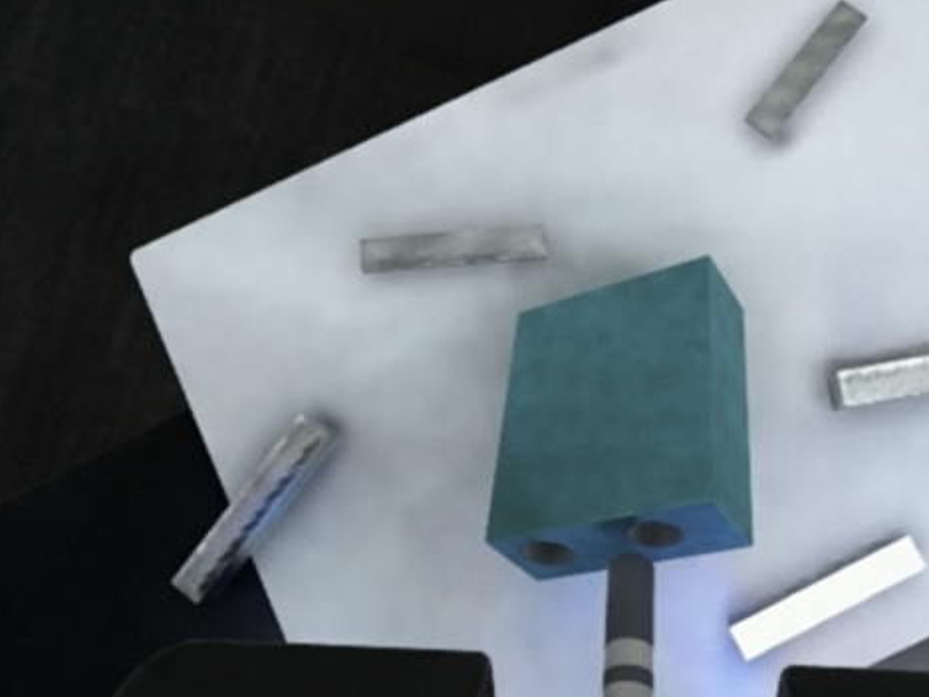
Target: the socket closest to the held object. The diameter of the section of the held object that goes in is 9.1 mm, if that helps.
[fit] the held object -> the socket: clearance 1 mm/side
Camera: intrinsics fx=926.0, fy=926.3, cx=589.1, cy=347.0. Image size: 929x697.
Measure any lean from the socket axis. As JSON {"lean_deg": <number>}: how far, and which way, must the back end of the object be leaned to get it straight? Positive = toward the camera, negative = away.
{"lean_deg": -7.9}
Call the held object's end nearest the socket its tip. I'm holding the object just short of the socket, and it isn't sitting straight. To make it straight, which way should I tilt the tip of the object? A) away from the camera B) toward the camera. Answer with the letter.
B
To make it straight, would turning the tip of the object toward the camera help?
Yes
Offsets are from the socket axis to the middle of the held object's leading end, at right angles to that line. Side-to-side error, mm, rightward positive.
-4.6 mm
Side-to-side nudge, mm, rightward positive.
4.6 mm
